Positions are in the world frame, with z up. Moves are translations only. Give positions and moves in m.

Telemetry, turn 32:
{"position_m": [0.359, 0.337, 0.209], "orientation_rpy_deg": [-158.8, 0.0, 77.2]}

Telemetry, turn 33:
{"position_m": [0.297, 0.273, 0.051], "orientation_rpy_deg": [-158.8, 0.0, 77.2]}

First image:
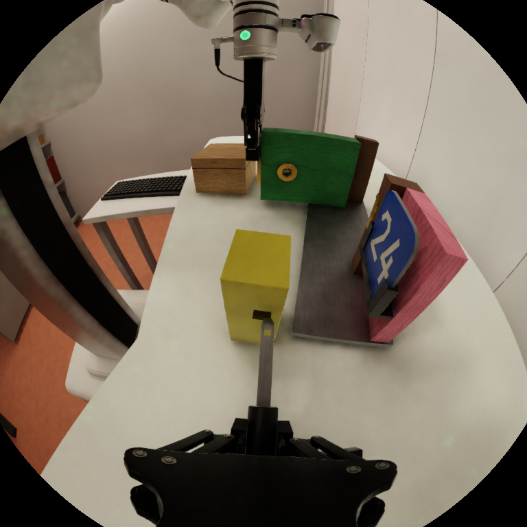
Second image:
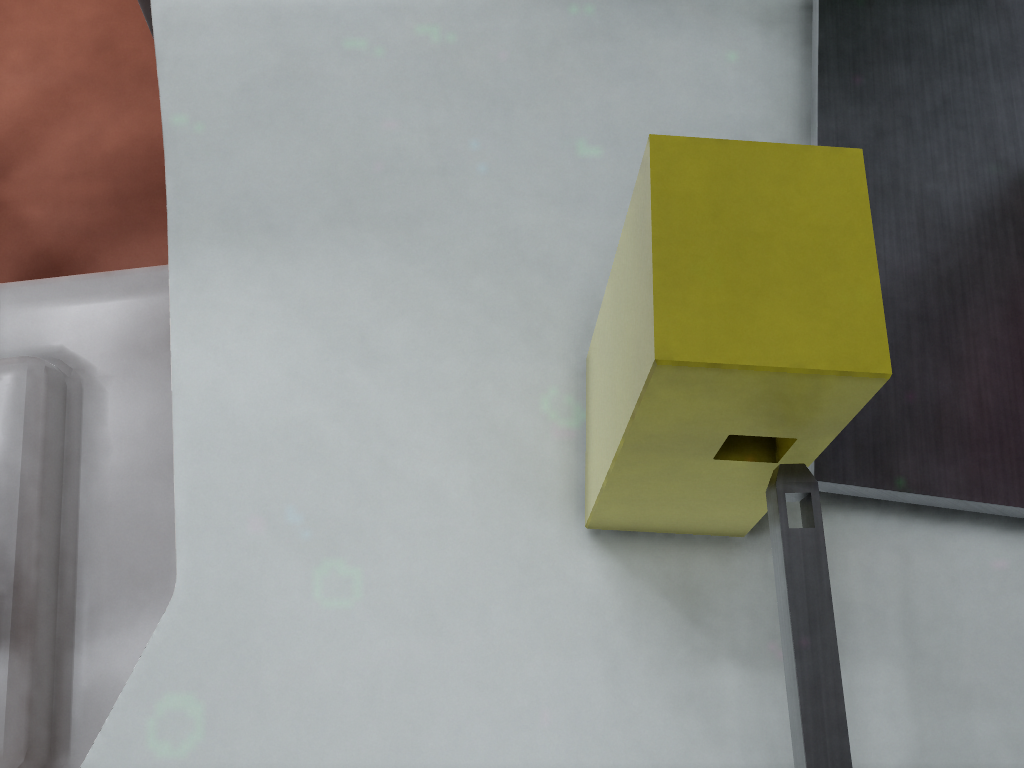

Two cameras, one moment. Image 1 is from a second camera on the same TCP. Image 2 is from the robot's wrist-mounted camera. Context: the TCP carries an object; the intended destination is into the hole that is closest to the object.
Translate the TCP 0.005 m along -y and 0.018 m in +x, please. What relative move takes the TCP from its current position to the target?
[0.018, -0.005, 0.000]
